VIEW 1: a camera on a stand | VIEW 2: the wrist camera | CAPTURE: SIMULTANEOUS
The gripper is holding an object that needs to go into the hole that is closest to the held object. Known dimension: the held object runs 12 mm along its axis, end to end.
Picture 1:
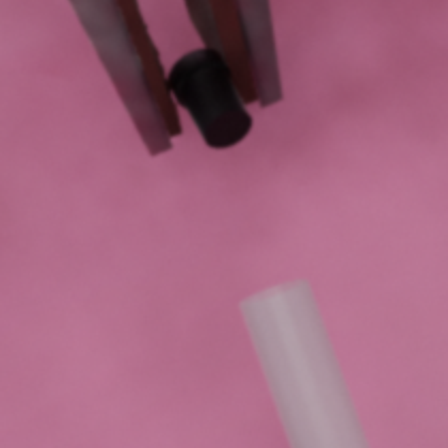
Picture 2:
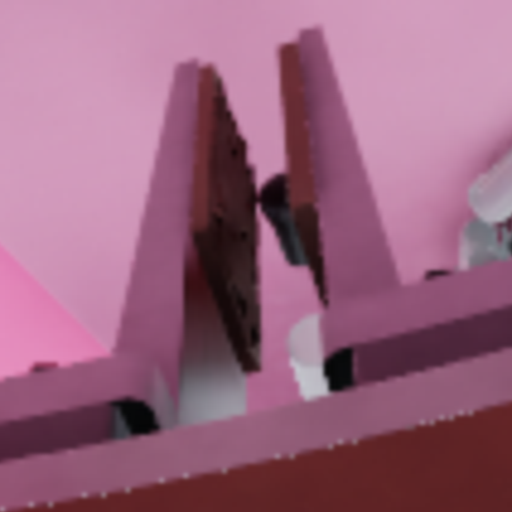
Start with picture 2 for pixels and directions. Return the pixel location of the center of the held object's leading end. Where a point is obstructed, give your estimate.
(307, 251)

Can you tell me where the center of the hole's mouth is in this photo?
(317, 341)

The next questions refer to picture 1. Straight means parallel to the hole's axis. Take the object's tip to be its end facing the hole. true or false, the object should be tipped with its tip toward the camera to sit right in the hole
false

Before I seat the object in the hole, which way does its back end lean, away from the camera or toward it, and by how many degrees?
Away from the camera, by 22 degrees.

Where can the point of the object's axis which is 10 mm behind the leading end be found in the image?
(200, 78)

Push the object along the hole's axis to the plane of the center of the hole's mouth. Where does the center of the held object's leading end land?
(287, 289)

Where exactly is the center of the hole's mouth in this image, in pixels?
(273, 291)

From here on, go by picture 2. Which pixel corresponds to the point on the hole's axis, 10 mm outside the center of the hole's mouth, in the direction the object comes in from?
(309, 312)

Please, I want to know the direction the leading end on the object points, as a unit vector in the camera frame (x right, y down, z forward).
[0.30, 0.84, 0.46]

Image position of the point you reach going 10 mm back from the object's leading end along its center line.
(288, 196)

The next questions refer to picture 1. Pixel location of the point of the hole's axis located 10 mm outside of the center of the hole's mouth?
(247, 220)

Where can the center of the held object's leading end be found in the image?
(228, 129)

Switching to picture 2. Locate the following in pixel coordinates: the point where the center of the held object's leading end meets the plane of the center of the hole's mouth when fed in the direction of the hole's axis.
(326, 323)

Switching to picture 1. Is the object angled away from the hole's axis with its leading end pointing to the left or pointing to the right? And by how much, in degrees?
right, 7 degrees

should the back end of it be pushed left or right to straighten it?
right

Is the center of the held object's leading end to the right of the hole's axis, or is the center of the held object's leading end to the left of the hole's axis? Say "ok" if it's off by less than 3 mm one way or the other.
ok

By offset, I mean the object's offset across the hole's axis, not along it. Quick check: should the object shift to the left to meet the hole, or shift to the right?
It should shift to the left.

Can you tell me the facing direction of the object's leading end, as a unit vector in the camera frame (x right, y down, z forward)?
[0.42, 0.80, -0.43]

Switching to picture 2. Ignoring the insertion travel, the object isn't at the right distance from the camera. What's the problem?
It's too far from the camera.

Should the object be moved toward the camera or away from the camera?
toward the camera

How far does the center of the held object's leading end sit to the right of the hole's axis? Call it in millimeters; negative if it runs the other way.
2
